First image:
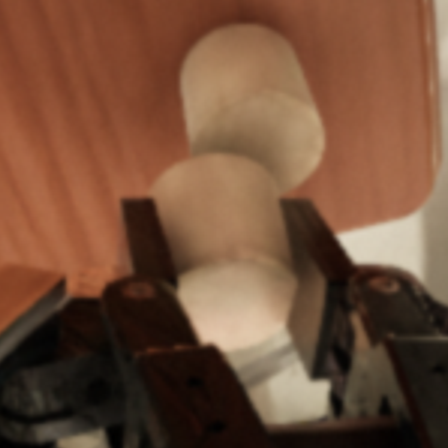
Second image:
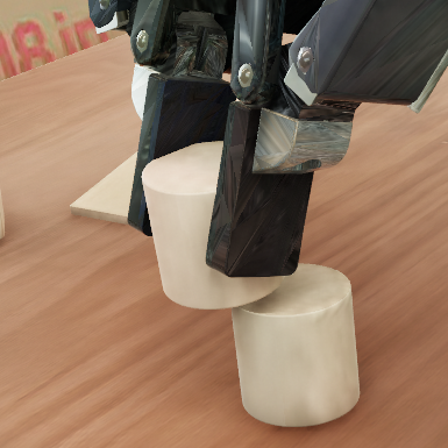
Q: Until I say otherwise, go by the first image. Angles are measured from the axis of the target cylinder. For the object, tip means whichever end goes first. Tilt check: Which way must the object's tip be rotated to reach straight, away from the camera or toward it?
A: The tip must be rotated 4° away from the camera.
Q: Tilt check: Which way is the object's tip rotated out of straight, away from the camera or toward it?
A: The tip is rotated 4° toward the camera.
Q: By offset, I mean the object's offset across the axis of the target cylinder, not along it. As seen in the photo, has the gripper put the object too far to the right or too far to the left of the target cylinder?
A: It has put it too far to the left.
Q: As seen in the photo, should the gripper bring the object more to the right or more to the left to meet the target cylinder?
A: It should bring it more to the right.
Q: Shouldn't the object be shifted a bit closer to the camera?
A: Yes
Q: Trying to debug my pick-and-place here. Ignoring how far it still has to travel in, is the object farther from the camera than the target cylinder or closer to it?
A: Farther
